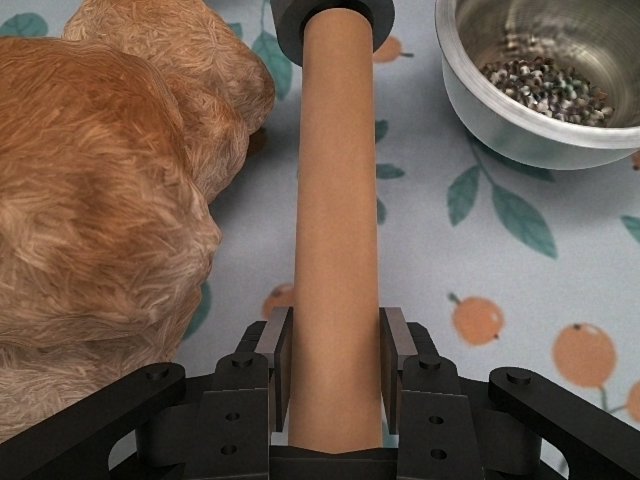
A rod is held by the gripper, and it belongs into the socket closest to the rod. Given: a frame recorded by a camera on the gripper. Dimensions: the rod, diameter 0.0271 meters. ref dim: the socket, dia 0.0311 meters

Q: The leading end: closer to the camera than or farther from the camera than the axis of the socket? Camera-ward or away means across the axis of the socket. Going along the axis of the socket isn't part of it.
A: closer
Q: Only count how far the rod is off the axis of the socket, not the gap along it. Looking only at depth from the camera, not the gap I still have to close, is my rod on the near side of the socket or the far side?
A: It's on the near side.
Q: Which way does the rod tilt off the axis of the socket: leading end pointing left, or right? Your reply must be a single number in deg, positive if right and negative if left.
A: 11
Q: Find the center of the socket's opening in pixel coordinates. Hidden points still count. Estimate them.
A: [336, 29]
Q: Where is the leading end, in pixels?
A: [338, 33]
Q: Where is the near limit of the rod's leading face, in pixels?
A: [331, 6]
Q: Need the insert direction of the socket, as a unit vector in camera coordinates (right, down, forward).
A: [-0.18, -0.91, 0.36]
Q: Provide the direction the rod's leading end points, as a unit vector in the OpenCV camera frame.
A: [0.02, -0.93, 0.36]
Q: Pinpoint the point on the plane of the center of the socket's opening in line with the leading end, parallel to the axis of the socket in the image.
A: [335, 24]
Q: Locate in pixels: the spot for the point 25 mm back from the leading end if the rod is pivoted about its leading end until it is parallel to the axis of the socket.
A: [350, 83]
